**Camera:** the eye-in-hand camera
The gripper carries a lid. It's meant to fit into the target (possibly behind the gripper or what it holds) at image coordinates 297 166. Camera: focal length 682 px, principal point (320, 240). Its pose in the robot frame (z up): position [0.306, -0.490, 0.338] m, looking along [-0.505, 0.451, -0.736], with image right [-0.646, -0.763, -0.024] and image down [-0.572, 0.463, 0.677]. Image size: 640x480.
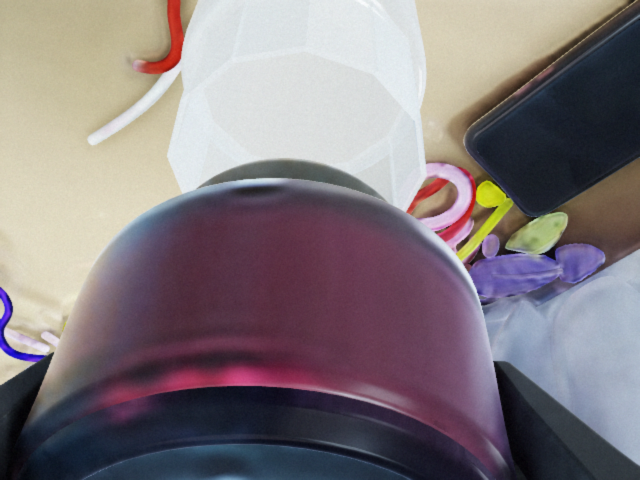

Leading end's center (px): (290, 249)
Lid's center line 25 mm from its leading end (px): (282, 340)
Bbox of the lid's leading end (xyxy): [177, 154, 403, 327]
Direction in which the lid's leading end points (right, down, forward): [0.02, -0.63, 0.78]
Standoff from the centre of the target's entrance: 3.11 cm
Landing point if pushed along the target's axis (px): (298, 159)
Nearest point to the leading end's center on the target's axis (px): (290, 256)
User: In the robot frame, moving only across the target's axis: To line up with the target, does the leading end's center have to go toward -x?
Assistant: Yes
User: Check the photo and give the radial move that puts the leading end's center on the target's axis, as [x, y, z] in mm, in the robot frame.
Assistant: [-1.2, 1.4, 0.0]
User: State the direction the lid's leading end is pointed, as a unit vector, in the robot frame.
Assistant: [-0.05, 0.04, -1.00]
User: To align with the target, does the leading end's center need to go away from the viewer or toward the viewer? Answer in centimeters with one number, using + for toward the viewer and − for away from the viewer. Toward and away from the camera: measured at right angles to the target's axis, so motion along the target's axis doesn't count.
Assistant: -0.19
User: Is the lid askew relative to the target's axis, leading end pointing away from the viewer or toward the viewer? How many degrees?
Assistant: 4° away
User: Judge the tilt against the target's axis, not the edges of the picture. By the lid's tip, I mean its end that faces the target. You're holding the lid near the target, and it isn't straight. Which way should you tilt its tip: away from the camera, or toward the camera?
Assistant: toward
